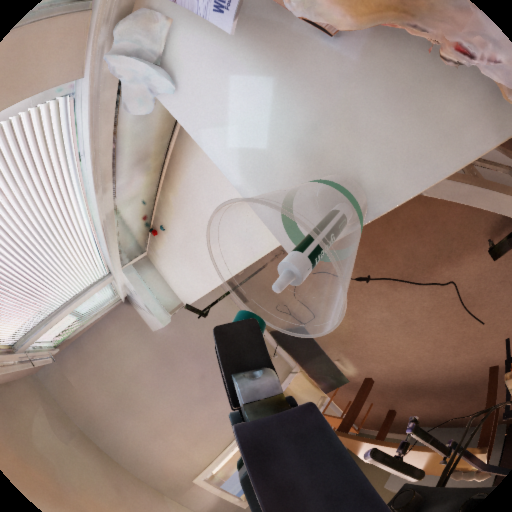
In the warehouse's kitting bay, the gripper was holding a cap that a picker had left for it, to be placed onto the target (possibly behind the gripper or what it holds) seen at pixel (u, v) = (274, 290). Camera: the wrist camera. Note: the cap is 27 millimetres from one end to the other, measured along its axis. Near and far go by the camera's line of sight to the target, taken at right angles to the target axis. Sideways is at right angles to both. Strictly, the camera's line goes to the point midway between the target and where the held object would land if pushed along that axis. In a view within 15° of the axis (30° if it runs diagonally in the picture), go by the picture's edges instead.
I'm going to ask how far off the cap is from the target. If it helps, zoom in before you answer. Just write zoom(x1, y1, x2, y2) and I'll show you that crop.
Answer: zoom(210, 260, 310, 360)
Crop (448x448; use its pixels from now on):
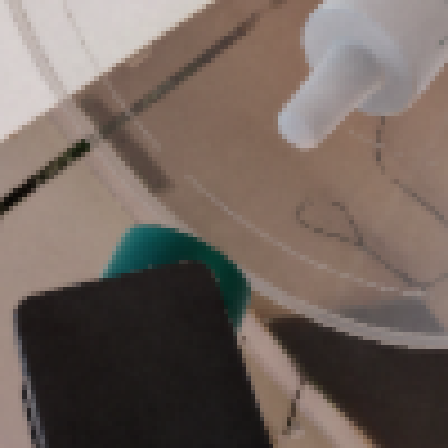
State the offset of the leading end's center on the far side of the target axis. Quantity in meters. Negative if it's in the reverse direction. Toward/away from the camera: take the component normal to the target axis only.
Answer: +0.0070
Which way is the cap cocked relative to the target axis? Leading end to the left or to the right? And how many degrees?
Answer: 18° left
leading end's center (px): [187, 265]
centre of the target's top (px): [290, 138]
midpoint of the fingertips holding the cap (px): [109, 334]
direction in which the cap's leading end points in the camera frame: [0.35, -0.69, 0.63]
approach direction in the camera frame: [0.61, -0.53, 0.58]
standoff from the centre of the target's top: 0.0188 m
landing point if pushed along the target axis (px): [278, 167]
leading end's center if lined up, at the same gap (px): [195, 239]
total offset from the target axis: 0.0071 m
